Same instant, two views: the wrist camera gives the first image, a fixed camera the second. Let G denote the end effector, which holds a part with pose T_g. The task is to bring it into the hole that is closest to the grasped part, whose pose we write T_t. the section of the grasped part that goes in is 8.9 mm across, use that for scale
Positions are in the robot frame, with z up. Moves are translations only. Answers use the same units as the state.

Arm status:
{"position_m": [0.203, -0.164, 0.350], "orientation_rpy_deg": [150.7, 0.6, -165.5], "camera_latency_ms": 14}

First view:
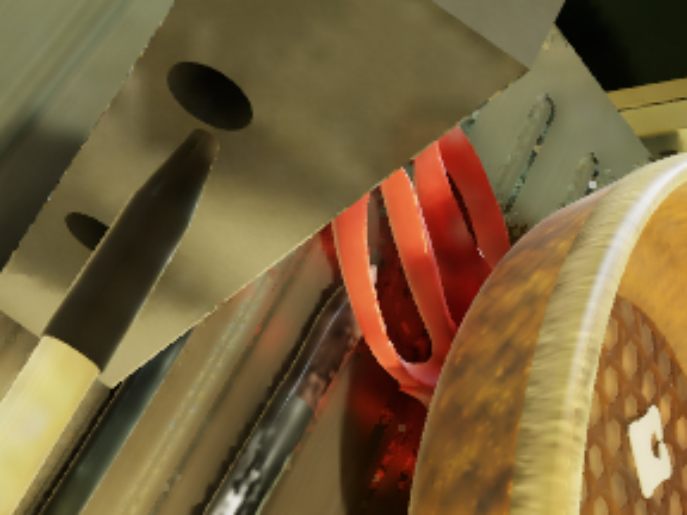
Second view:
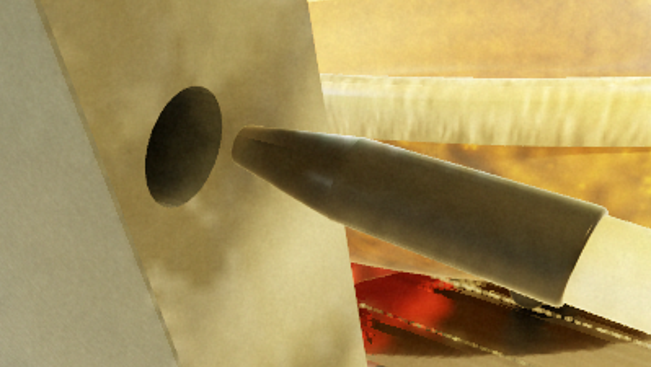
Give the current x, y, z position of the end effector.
[0.203, -0.164, 0.350]
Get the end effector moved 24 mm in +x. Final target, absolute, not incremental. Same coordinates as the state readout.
[0.227, -0.164, 0.350]
